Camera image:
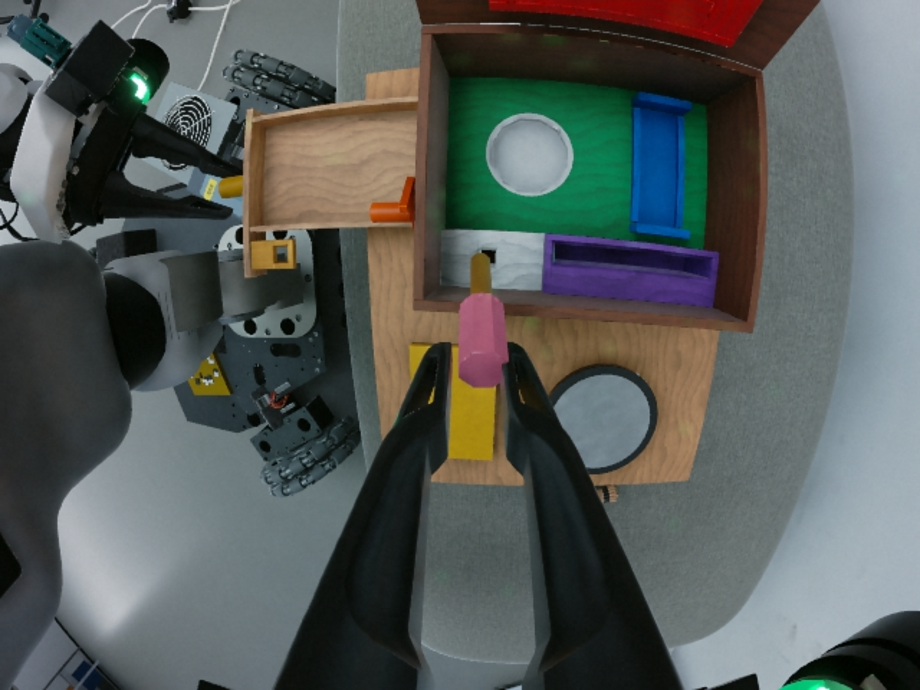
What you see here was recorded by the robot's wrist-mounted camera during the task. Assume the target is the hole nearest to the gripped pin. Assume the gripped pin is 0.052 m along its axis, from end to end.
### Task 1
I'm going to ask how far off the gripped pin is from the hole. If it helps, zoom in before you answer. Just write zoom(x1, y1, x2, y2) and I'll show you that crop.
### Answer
zoom(400, 180, 550, 330)
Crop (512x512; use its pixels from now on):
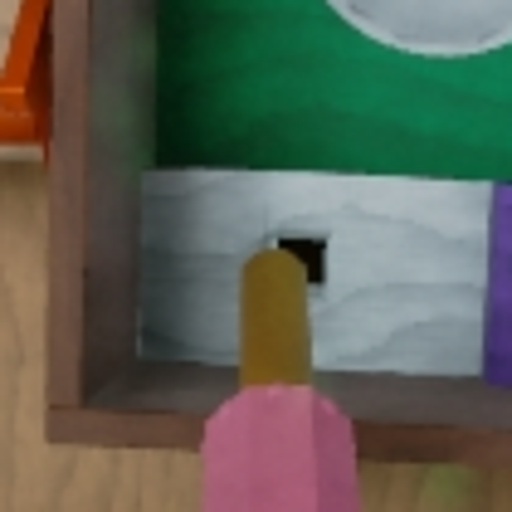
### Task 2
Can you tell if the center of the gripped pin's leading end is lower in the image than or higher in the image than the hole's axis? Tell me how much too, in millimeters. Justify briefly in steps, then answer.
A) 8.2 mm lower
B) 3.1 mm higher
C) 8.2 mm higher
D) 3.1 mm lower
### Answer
Leading end at (272, 263), hole at (297, 266)
Gap along the axis ≈ 42.9 mm
Pushed straight in, it lands at (293, 242)
Its miss has a component of 24.6 px toward the top of the picture
Scale that way ≈ 7.9 px/mm
Offset = 24.6 / 7.9 = 3.1 mm
=> B
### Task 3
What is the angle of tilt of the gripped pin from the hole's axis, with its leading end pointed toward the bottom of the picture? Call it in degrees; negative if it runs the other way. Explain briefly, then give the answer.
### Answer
Leading end at (272, 263)
30 mm back along its center line: (278, 448)
If it were straight, that would be at (247, 288)
The difference has a component of 165.6 px toward the bottom of the picture
At about 13.22 px/mm, that's 165.6 / 13.22 = 12.5 mm
Its back end leans asin(12.5 / 30) = 25° that way, so its leading end points toward the top of the picture
=> -25
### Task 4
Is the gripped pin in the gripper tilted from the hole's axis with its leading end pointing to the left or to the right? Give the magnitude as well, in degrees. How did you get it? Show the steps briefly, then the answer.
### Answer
Leading end at (272, 263)
30 mm back along its center line: (278, 448)
If it were straight, that would be at (247, 288)
The difference has a component of 29.5 px to the right
At about 13.36 px/mm, that's 29.5 / 13.36 = 2.2 mm
Its back end leans asin(2.2 / 30) = 4° that way, so its leading end points to the left
=> Left, 4°
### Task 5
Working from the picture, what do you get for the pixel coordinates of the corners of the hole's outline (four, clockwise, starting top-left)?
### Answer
(265, 233), (331, 235), (328, 300), (263, 297)
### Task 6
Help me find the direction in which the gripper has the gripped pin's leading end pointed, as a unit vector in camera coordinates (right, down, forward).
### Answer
[0.03, -0.65, 0.76]
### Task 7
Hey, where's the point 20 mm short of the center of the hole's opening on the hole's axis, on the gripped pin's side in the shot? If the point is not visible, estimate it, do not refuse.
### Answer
(289, 278)
